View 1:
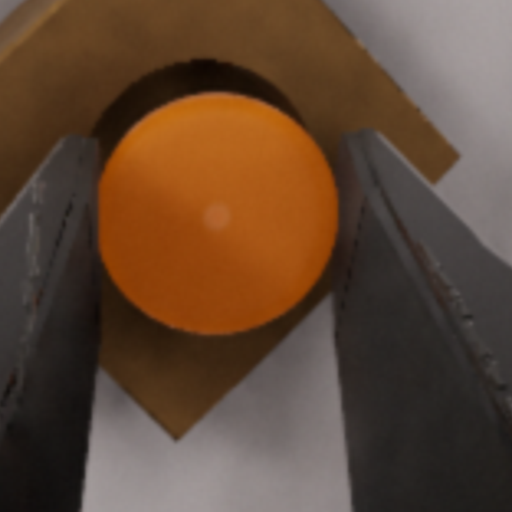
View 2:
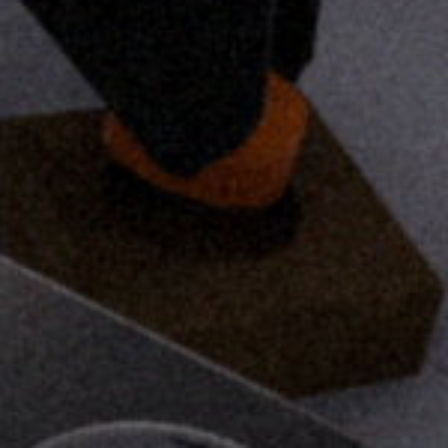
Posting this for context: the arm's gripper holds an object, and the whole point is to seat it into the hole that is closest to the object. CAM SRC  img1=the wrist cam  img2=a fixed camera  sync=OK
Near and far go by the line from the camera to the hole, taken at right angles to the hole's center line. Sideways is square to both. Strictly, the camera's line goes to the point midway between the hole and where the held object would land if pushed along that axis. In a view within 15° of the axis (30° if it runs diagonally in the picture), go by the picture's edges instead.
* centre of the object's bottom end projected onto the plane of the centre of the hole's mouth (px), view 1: (200, 200)
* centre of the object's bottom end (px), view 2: (193, 162)
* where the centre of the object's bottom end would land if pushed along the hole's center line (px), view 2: (187, 193)
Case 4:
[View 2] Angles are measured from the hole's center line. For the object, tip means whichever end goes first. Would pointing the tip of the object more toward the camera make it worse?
Yes
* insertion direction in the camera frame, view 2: [-0.28, 0.70, 0.65]
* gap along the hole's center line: 4.5 mm
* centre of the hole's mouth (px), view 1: (199, 181)
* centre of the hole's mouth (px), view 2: (203, 197)
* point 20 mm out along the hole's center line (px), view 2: (230, 54)
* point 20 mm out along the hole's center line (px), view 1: (269, 211)
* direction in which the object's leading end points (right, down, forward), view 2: [-0.39, 0.83, 0.41]
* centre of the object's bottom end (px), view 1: (214, 207)
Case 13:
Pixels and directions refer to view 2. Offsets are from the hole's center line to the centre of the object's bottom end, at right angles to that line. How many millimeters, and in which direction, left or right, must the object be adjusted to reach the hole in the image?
1.8 mm, right
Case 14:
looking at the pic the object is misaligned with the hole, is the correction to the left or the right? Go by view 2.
to the right
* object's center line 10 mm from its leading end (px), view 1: (216, 216)
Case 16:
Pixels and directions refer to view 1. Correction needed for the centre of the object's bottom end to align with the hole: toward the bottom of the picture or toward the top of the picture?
up
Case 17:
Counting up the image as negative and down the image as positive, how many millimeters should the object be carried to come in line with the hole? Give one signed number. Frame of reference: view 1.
-1.6 mm
